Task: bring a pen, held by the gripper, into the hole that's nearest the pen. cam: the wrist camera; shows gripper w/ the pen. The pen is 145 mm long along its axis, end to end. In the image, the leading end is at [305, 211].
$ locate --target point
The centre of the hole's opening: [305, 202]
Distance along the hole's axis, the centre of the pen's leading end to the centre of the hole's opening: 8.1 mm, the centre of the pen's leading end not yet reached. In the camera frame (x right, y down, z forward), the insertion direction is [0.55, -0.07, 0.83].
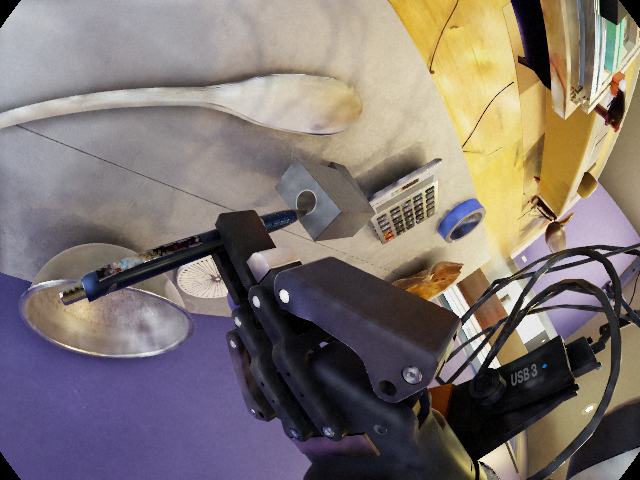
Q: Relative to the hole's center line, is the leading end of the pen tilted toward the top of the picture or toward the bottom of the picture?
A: up
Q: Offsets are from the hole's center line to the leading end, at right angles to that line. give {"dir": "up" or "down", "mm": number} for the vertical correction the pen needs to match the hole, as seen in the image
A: {"dir": "up", "mm": 6.5}
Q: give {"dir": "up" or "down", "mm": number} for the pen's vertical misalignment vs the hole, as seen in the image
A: {"dir": "down", "mm": 6.5}
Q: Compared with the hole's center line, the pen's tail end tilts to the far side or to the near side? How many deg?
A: far side, 1 degree
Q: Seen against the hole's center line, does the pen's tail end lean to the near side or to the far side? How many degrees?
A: far side, 1 degree
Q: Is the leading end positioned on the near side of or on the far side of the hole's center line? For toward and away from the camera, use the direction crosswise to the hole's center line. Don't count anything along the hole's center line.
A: near side
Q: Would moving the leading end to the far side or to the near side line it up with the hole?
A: far side
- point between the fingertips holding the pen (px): [230, 226]
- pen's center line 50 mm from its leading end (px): [246, 230]
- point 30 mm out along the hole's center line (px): [276, 199]
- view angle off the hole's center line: 37 degrees
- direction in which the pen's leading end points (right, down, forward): [0.57, -0.27, 0.78]
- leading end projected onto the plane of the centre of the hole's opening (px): [312, 212]
